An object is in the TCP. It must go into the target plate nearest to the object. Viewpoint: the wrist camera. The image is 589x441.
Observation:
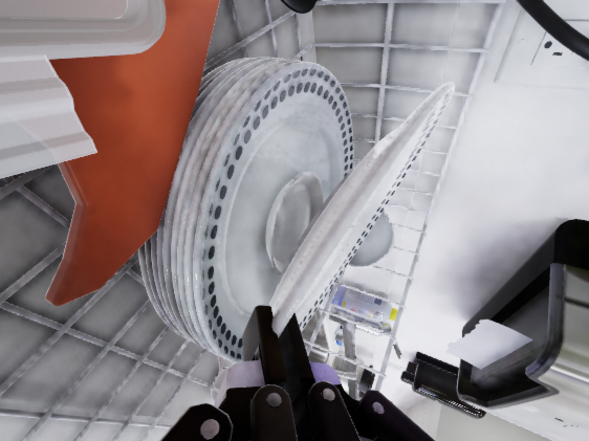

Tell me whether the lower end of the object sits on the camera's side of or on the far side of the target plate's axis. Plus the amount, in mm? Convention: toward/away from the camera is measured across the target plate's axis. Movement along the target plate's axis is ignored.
Unclear from this view: probably between 31.0 mm to the camera's side and 20.0 mm to the camera's side. A closer look or another angle would help.

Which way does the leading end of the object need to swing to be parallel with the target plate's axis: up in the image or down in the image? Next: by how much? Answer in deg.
16.8 deg down

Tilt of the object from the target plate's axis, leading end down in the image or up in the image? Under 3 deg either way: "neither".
Up

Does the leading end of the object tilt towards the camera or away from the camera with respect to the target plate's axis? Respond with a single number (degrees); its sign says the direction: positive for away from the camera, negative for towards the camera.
-8.9

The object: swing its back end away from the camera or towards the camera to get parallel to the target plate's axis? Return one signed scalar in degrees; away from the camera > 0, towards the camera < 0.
-8.9

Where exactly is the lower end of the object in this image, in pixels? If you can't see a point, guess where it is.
(325, 233)

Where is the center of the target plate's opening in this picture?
(305, 228)

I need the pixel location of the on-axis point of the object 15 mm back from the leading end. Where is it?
(339, 243)

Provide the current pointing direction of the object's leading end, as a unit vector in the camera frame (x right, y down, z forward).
[-0.82, -0.55, 0.12]

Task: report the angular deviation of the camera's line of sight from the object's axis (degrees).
80.6

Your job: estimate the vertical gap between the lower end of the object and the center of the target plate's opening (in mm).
28.5

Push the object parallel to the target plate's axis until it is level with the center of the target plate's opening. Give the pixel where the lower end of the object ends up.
(296, 225)

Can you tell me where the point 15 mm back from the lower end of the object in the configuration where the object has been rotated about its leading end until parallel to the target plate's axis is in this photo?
(341, 238)
